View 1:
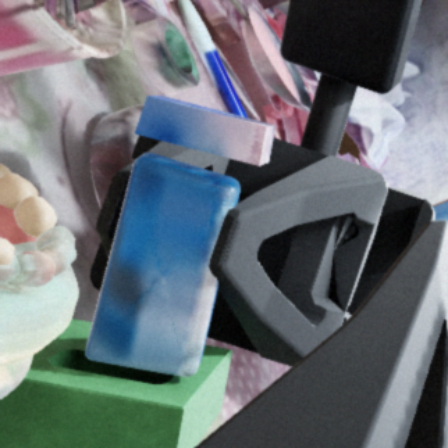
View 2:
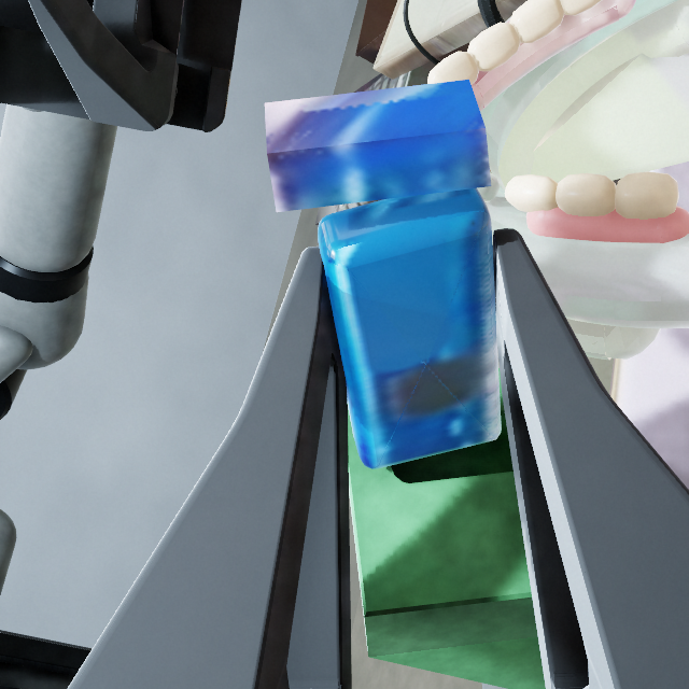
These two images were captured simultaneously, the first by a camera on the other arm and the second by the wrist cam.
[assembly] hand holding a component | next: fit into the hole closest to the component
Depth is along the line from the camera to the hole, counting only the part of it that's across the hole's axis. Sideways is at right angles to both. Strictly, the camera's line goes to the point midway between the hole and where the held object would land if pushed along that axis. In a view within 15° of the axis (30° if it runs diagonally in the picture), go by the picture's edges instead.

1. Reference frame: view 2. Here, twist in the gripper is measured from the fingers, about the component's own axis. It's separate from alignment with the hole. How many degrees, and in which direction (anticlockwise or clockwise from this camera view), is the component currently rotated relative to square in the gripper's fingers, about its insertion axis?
13.0°, anticlockwise

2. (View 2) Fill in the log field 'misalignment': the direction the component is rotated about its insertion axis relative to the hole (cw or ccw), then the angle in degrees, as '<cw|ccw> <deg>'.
ccw 6.7

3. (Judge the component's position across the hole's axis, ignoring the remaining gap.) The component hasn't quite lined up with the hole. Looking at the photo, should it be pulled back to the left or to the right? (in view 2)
It should be pulled back to the right.

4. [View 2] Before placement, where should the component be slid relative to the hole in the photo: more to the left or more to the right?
It should be slid more to the right.
